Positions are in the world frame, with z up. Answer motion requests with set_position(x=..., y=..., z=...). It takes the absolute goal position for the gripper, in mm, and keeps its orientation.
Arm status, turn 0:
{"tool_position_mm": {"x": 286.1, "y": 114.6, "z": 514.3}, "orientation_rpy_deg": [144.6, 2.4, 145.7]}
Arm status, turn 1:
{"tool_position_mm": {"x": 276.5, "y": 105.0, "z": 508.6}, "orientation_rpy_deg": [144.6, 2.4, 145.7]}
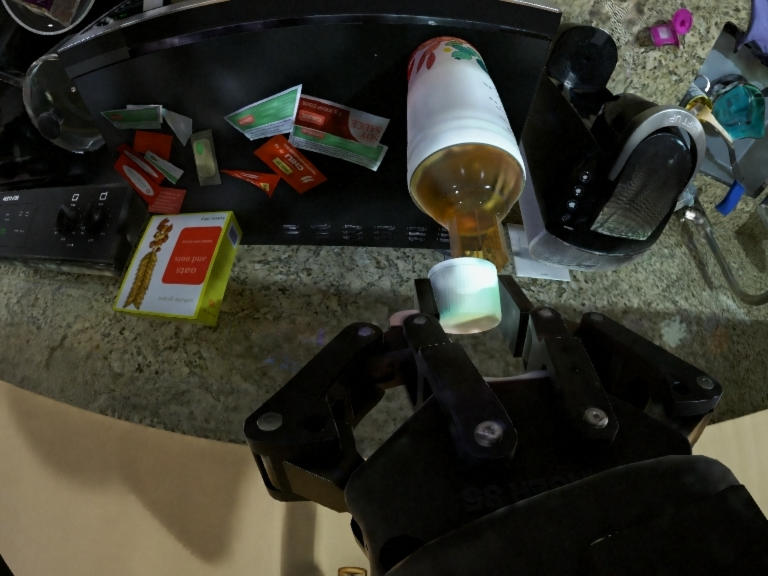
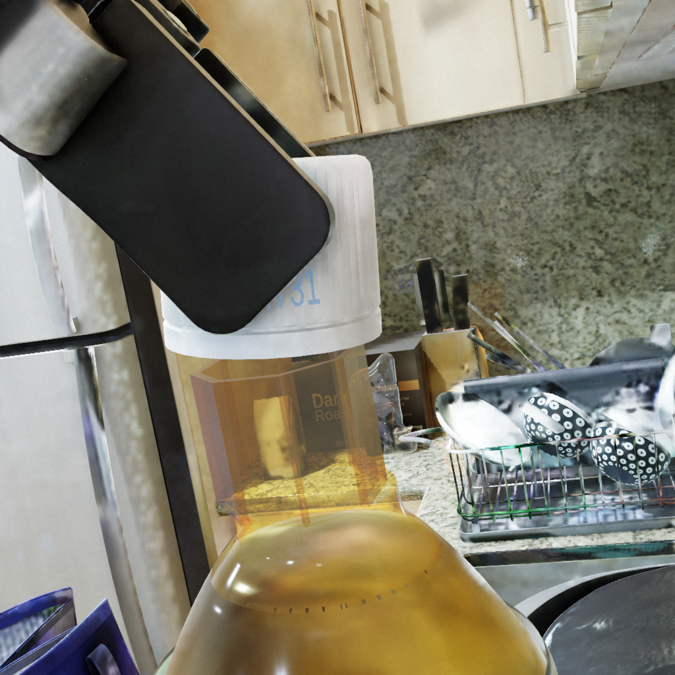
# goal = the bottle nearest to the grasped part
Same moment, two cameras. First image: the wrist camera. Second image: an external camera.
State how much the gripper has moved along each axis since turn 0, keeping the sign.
{"x": -9.6, "y": -9.6, "z": -5.7}

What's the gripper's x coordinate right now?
276.5

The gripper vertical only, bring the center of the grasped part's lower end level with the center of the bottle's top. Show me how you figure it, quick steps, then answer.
Now at {"x": 276.5, "y": 105.0, "z": 508.6}
Move by {"x": 0.0, "y": 0.0, "z": -4.7}
x: 276.5 + 0.0 = 276.5
y: 105.0 + 0.0 = 105.0
z: 508.6 - 4.7 = 503.9
So: set_position(x=276.5, y=105.0, z=503.9)
